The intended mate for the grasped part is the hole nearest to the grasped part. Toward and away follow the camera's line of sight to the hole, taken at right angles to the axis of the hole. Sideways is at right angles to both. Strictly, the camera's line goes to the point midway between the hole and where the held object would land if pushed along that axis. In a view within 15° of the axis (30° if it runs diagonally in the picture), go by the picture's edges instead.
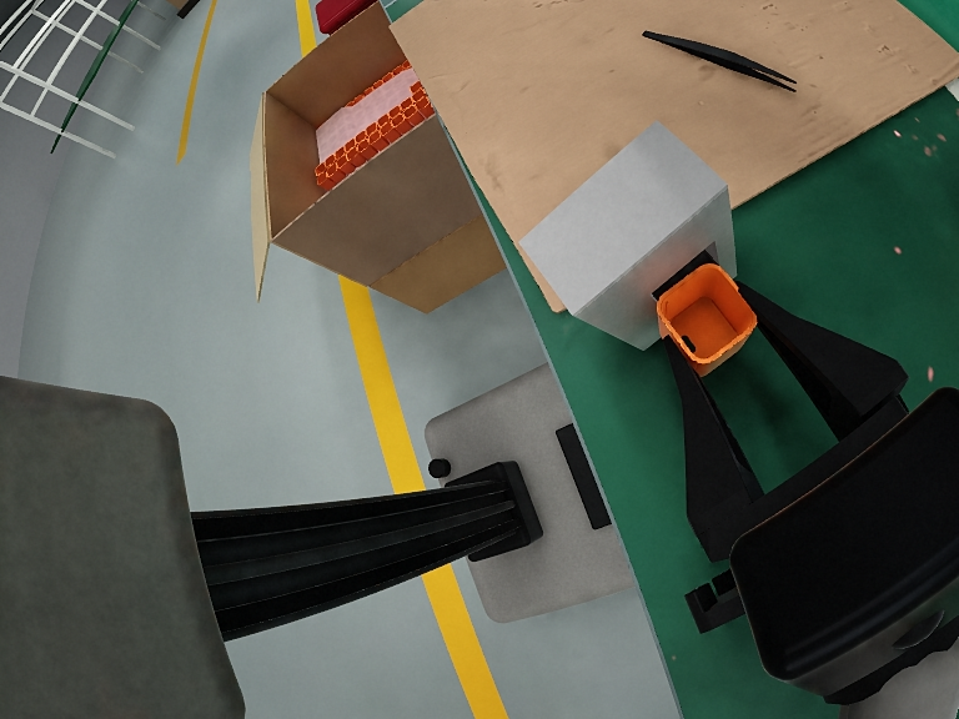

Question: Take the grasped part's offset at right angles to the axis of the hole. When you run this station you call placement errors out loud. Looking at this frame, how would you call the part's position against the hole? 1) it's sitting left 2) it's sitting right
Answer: 1

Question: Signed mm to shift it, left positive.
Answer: -6.4 mm
